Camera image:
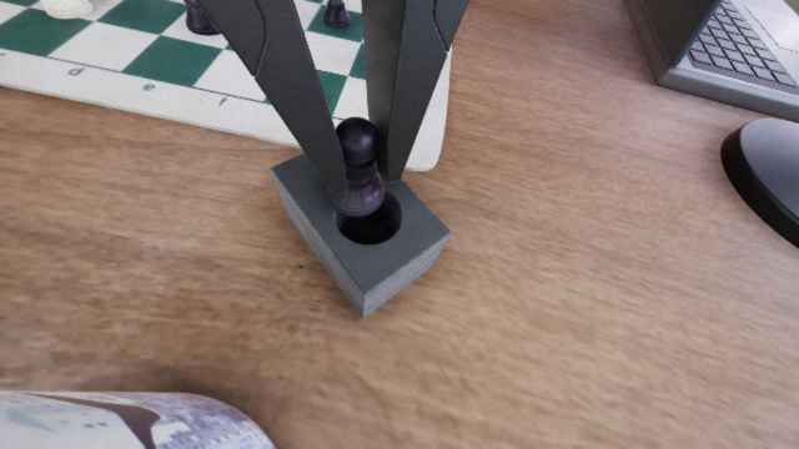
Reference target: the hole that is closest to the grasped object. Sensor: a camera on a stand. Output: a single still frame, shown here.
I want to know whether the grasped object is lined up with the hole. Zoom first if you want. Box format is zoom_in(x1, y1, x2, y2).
zoom_in(270, 90, 470, 290)
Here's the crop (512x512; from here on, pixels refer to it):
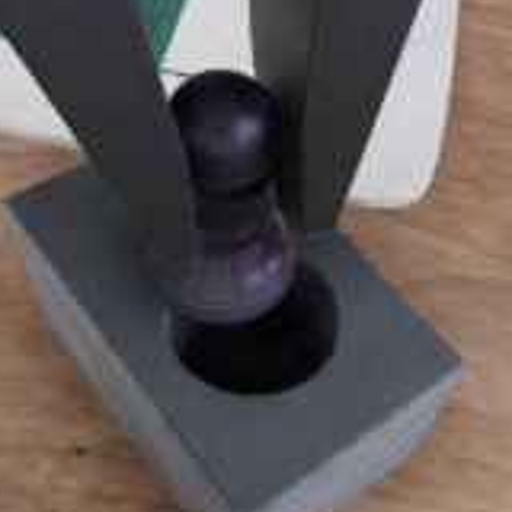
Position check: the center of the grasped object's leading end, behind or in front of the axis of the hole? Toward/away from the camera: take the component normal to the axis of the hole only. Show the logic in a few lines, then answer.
Leading end at (221, 259), hole at (253, 316)
Gap along the axis ≈ 0.8 mm
Pushed straight in, it lands at (221, 263)
Its miss has a component of 51.7 px away from the viewer
Scale that way ≈ 6.16 px/mm
Offset = 51.7 / 6.16 = 8.4 mm
=> behind
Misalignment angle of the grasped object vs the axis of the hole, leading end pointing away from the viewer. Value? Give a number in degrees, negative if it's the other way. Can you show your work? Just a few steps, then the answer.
Leading end at (221, 259)
30 mm back along its center line: (223, 99)
If it were straight, that would be at (221, 87)
The difference has a component of 11.0 px toward the viewer
At about 6.94 px/mm, that's 11.0 / 6.94 = 1.6 mm
Its tail end leans asin(1.6 / 30) = 3° that way, so its leading end points away from the viewer
=> 3
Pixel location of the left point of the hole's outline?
(164, 312)
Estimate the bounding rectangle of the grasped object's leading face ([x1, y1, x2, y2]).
[145, 200, 294, 324]
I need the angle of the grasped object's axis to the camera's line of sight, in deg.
33
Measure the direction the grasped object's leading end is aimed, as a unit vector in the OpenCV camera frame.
[-0.14, 0.44, 0.89]
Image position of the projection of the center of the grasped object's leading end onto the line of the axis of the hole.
(253, 313)
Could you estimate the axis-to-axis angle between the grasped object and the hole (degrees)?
3
